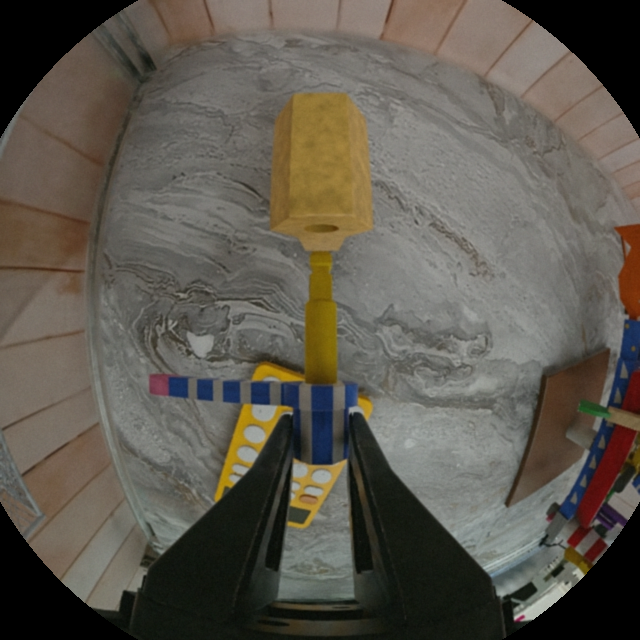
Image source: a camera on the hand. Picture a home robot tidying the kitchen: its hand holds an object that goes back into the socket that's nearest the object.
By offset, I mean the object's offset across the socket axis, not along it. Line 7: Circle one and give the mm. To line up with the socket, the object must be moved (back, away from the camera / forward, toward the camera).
Back, away from the camera, 3.1 mm

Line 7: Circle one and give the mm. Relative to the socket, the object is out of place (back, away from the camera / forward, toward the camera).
Forward, toward the camera, 3.1 mm

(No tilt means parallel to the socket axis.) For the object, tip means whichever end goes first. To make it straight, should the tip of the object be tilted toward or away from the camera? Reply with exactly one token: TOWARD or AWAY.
TOWARD

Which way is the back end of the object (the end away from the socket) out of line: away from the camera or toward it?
Toward it

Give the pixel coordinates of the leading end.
(320, 253)

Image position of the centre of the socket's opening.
(321, 228)

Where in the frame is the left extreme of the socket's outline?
(303, 229)

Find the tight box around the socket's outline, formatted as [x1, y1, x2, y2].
[303, 224, 339, 232]

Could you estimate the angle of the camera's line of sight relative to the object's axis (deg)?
66 deg

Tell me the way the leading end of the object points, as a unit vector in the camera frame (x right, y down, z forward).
[0.00, -0.99, 0.16]

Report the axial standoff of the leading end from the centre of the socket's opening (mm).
11.2 mm

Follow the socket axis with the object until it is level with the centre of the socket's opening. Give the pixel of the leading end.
(320, 226)
